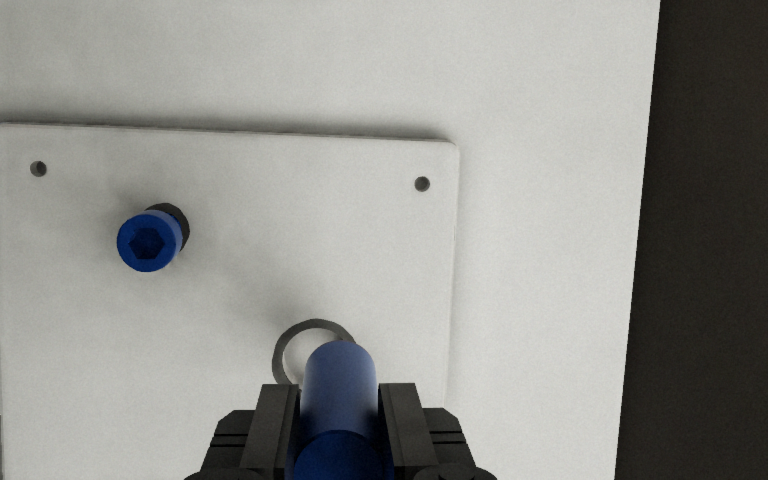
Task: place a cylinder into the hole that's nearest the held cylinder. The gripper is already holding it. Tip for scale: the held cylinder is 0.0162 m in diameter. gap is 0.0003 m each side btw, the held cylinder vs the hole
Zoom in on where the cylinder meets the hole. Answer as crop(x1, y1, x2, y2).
crop(220, 200, 500, 480)
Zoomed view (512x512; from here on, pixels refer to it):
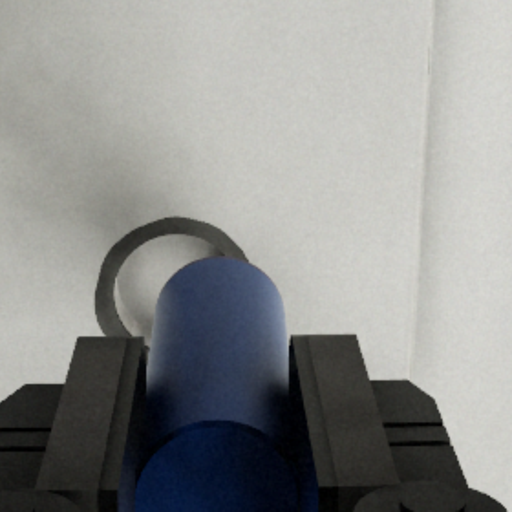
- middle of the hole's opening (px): (177, 295)
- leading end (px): (219, 316)
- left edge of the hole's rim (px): (113, 293)
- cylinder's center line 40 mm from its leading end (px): (217, 460)
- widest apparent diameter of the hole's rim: 128 px
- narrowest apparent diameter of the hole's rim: 120 px
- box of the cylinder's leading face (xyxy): [154, 254, 284, 378]
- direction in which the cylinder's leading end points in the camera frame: [-0.04, -0.20, 0.98]
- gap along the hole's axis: 16.2 mm
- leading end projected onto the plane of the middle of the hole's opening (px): (219, 277)
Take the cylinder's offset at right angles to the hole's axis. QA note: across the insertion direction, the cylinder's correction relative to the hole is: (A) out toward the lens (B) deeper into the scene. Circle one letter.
B
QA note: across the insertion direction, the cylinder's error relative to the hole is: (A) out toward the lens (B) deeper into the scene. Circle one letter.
A
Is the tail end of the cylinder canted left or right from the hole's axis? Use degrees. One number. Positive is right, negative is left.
0
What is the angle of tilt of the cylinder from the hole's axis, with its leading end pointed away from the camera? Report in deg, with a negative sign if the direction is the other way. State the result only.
-2
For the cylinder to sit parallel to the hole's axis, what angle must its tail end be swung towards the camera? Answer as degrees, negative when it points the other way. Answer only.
2
